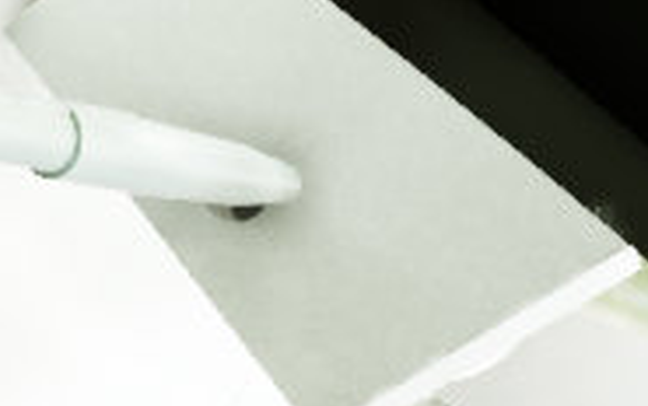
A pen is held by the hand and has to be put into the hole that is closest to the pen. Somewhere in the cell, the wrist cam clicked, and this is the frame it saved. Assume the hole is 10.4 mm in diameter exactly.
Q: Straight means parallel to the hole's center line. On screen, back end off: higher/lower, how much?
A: Lower, 9°

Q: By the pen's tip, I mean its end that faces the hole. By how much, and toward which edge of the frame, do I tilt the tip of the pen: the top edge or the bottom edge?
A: 9° toward the bottom edge

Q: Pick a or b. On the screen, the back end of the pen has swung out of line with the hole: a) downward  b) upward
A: a

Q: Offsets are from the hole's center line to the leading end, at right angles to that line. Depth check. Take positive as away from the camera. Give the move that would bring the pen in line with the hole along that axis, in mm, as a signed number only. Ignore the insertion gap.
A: +6

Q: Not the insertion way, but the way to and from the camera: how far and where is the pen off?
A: 6 mm too close to the camera

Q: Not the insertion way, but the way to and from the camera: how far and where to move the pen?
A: 6 mm farther from the camera

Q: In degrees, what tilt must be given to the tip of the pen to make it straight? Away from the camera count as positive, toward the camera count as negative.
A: +15°

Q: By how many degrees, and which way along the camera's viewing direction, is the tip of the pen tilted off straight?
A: 15° toward the camera

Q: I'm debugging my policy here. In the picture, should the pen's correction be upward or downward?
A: Downward

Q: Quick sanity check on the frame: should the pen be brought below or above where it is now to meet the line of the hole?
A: Below
